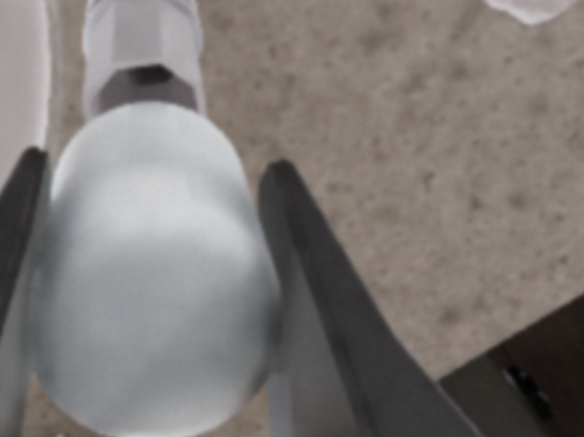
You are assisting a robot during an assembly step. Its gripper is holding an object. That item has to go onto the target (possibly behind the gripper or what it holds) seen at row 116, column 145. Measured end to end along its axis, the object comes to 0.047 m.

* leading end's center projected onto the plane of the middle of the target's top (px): (146, 111)
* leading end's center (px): (149, 188)
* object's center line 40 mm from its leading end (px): (155, 308)
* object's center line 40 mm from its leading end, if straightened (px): (155, 337)
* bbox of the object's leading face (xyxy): [56, 99, 241, 272]

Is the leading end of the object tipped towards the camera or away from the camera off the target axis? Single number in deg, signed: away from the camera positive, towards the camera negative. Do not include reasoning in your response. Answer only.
6

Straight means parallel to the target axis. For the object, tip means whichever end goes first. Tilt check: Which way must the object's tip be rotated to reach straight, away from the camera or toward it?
The tip must be rotated 6° toward the camera.

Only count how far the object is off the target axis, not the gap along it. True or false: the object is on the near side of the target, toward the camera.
True

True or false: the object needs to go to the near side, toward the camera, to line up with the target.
False
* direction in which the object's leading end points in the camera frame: [-0.10, -0.25, 0.96]
